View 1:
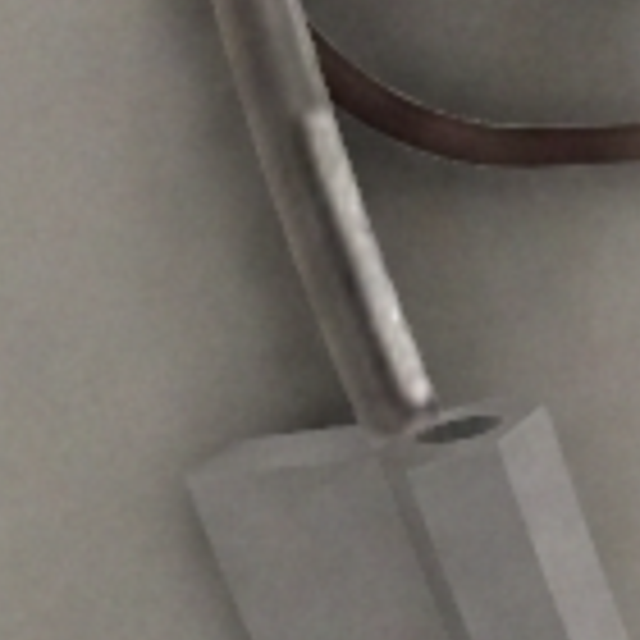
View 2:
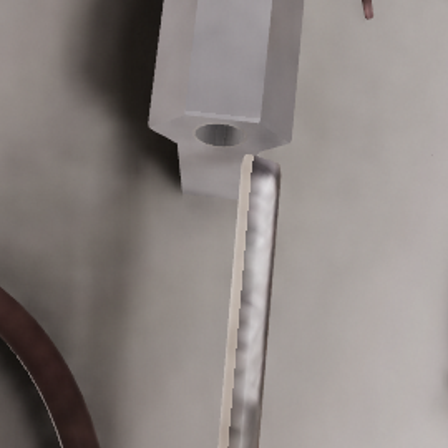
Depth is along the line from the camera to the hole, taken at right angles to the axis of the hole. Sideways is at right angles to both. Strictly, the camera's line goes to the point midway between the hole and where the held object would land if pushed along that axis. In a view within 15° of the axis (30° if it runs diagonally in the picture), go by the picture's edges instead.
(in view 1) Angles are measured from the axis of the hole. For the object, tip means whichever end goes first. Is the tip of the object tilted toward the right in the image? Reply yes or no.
yes
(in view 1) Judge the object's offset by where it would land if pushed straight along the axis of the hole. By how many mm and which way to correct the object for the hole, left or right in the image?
5 mm right
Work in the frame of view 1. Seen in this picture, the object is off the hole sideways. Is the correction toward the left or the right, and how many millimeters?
Toward the right, 5 mm
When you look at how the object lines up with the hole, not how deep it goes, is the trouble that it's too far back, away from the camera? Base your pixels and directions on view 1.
No
